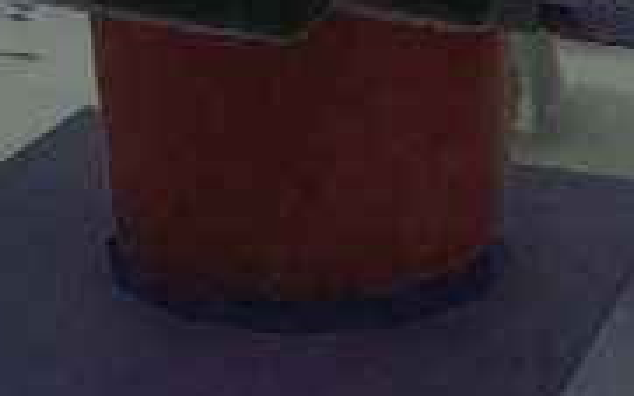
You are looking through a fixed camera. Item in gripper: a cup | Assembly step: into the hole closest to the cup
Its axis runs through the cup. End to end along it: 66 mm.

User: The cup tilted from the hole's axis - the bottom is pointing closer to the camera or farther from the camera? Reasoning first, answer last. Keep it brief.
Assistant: Bottom at (311, 212)
10 mm back along its center line: (306, 129)
If it were straight, that would be at (310, 128)
The difference has a component of 1.2 px closer to the camera
At about 3.05 px/mm, that's 1.2 / 3.05 = 0.4 mm
Its back end leans asin(0.4 / 10) = 2° that way, so its bottom points farther from the camera
=> Farther
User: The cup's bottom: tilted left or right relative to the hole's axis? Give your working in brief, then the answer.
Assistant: Bottom at (311, 212)
10 mm back along its center line: (306, 129)
If it were straight, that would be at (310, 128)
The difference has a component of 3.5 px left
At about 9.08 px/mm, that's 3.5 / 9.08 = 0.4 mm
Its back end leans asin(0.4 / 10) = 2° that way, so its bottom points right
=> Right
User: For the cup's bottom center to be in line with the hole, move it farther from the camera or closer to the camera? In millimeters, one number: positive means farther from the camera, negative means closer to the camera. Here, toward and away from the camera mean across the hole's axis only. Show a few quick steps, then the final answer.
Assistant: Bottom at (311, 212), hole at (310, 249)
Gap along the axis ≈ 3.7 mm
Pushed straight in, it lands at (312, 243)
Its miss has a component of 6.4 px farther from the camera
Scale that way ≈ 3.4 px/mm
Offset = 6.4 / 3.4 = 1.9 mm
=> -1.9
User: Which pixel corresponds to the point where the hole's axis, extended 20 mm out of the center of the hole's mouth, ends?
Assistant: (307, 78)
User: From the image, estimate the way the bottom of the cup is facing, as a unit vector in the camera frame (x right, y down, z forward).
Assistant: [-0.01, 0.85, 0.53]
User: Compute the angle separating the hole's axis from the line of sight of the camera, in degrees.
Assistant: 67°
